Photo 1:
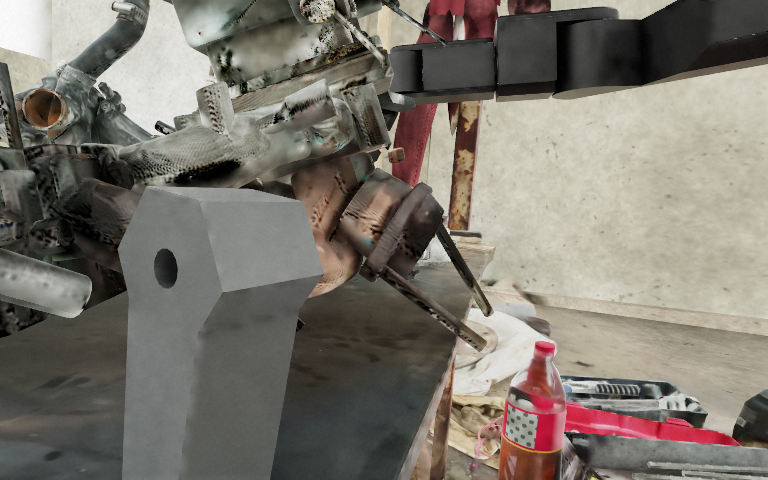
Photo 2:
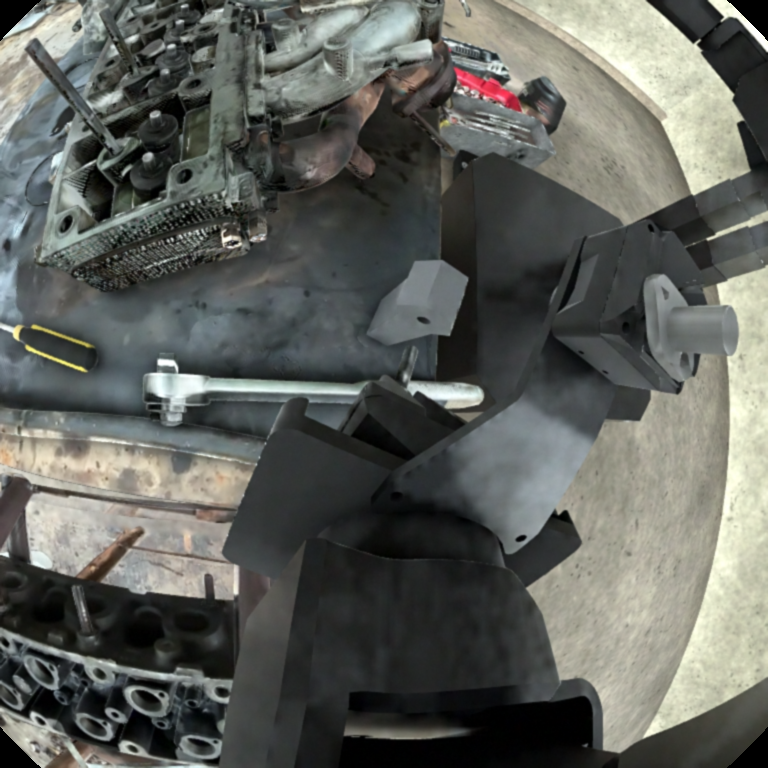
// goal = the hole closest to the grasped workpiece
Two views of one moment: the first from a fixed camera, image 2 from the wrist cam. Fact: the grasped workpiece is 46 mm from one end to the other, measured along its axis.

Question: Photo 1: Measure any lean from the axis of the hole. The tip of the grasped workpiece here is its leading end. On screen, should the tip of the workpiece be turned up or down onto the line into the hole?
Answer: up
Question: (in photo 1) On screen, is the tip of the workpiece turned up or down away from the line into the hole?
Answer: down
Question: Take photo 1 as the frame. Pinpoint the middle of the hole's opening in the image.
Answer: (165, 268)
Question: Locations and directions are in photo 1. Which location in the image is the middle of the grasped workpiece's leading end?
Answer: (80, 297)
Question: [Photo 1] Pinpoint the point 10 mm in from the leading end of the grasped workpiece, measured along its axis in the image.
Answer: (25, 281)
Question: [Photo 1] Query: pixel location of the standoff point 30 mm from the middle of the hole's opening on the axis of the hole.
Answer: (9, 287)
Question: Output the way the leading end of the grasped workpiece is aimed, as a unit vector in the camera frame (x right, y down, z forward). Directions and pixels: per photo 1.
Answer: [0.52, 0.37, 0.77]
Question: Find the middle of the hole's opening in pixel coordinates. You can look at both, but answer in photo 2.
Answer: (423, 320)
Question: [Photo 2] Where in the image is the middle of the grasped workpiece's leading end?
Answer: (411, 350)
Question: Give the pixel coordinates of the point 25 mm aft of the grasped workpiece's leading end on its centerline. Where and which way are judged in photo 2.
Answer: (401, 382)
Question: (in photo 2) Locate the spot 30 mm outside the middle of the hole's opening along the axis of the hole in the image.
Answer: (405, 366)
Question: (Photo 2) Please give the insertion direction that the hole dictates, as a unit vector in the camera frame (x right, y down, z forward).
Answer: [0.37, -0.91, 0.20]
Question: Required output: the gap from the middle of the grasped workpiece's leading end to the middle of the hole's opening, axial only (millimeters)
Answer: 18.5 mm
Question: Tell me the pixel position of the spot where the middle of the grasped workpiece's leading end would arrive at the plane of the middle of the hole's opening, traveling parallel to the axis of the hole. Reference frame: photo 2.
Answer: (422, 322)
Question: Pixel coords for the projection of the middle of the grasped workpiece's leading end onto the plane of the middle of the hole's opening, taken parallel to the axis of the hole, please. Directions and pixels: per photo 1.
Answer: (167, 284)
